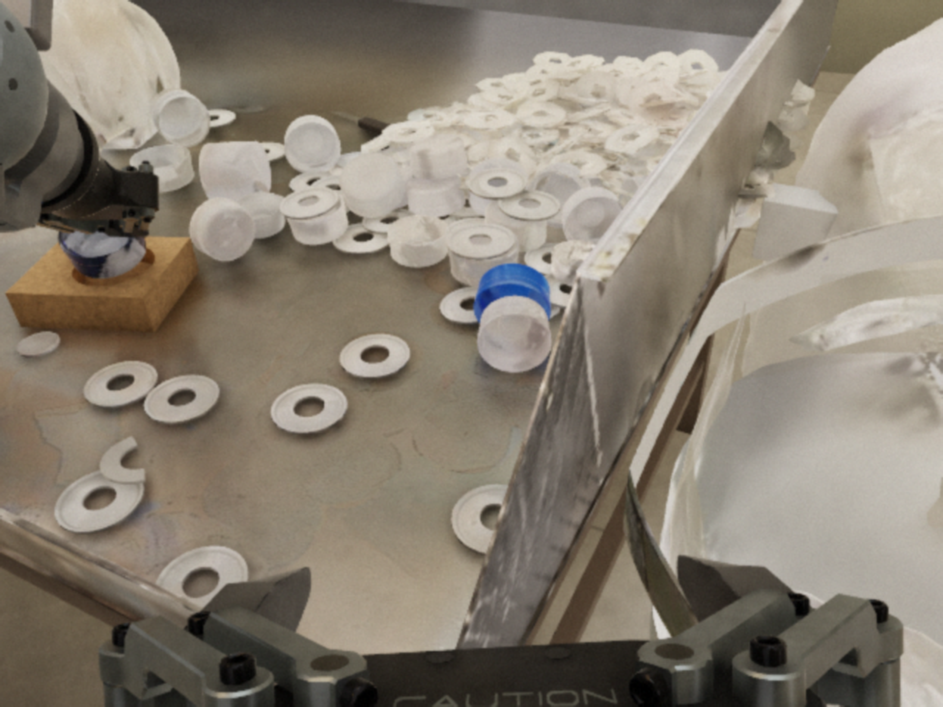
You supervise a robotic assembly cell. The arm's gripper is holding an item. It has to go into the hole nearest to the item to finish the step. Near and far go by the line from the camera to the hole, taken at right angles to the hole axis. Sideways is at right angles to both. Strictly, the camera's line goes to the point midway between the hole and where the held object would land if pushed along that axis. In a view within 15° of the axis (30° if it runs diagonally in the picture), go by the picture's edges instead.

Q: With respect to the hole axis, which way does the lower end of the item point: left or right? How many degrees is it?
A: Right, 5°

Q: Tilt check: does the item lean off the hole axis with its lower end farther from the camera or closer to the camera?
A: Farther

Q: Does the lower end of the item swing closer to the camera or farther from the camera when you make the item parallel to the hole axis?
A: Closer

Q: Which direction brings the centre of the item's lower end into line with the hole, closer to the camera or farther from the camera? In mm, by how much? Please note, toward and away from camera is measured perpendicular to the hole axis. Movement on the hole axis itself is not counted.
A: Unclear from this view: somewhere between 10 mm closer and 1 mm farther. A closer look or another angle would help.

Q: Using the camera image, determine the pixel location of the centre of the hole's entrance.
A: (114, 264)

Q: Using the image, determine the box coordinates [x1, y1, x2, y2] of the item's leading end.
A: [73, 228, 146, 279]

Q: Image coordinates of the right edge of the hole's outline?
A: (154, 254)

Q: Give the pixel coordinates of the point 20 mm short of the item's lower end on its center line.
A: (101, 236)

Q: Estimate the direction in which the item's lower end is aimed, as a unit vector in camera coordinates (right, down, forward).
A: [-0.02, 0.59, 0.81]

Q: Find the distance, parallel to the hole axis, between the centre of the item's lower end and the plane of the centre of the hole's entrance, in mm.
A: 9 mm

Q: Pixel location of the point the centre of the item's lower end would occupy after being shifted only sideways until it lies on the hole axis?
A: (110, 255)

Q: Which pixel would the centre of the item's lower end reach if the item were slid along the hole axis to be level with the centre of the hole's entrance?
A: (113, 263)
